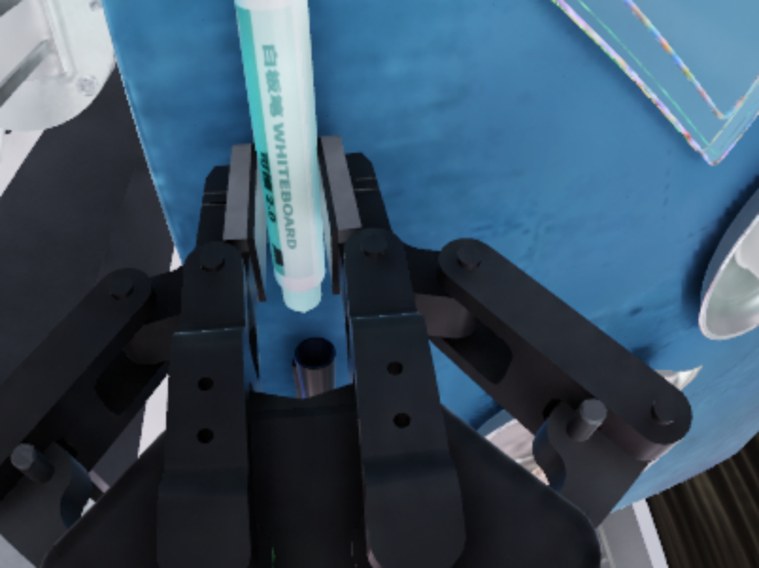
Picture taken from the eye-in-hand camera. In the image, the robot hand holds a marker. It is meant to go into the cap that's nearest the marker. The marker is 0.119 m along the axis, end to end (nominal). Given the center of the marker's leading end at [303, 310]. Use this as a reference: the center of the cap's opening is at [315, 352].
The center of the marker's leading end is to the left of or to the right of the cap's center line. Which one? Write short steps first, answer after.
Leading end at [303, 310], cap at [315, 352]
Gap along the axis ≈ 33.9 mm
Pushed straight in, it lands at [310, 364]
Its miss has a component of 6.2 px left
Scale that way ≈ 2.56 px/mm
Offset = 6.2 / 2.56 = 2.4 mm
=> Left
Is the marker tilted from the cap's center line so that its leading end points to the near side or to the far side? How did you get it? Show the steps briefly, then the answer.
If it were straight, the marker would be seen about 40° from end-on
It's seen about 37° from end-on
Its tail end leans 40 - 37 = 3° to the near side, so its leading end points to the far side
=> Far side
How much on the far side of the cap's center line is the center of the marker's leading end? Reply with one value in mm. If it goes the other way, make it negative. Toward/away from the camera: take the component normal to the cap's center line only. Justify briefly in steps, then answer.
Leading end at [303, 310], cap at [315, 352]
Gap along the axis ≈ 33.9 mm
Pushed straight in, it lands at [310, 364]
Its miss has a component of 11.3 px to the near side
Scale that way ≈ 2.03 px/mm
Offset = 11.3 / 2.03 = 5.6 mm
=> -5.6
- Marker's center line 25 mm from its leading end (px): [298, 262]
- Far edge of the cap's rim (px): [313, 339]
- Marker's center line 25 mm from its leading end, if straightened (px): [298, 259]
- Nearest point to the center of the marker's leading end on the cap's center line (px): [309, 297]
